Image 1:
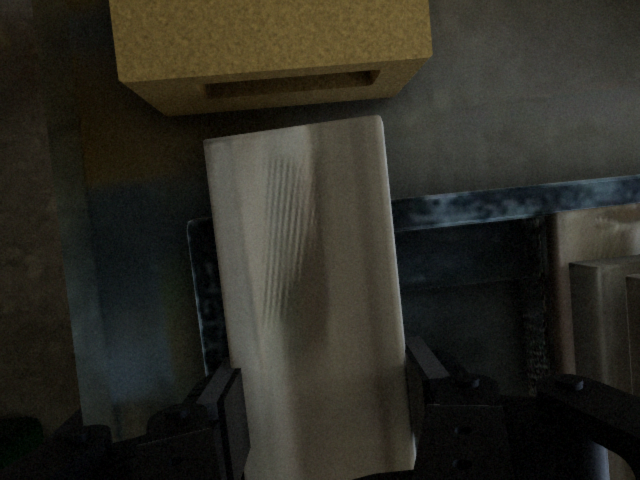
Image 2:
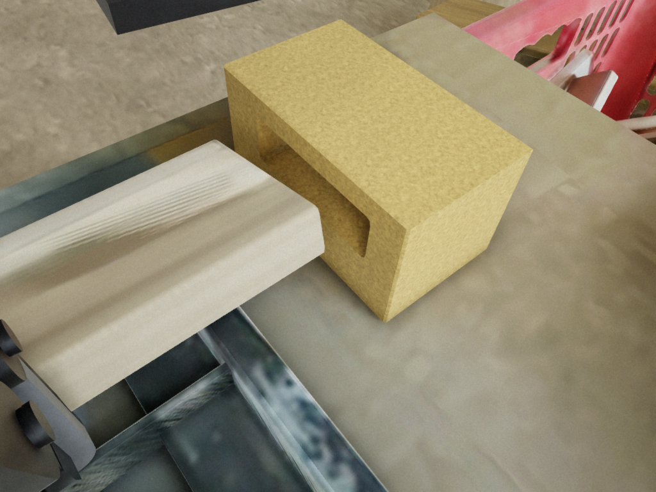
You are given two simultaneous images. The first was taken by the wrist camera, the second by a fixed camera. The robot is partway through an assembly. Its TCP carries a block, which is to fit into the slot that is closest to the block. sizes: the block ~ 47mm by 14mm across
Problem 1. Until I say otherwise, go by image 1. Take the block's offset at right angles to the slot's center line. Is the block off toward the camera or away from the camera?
toward the camera
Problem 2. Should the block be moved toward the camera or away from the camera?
away from the camera
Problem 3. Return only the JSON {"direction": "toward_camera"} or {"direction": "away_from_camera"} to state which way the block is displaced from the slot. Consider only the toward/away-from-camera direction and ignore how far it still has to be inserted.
{"direction": "toward_camera"}
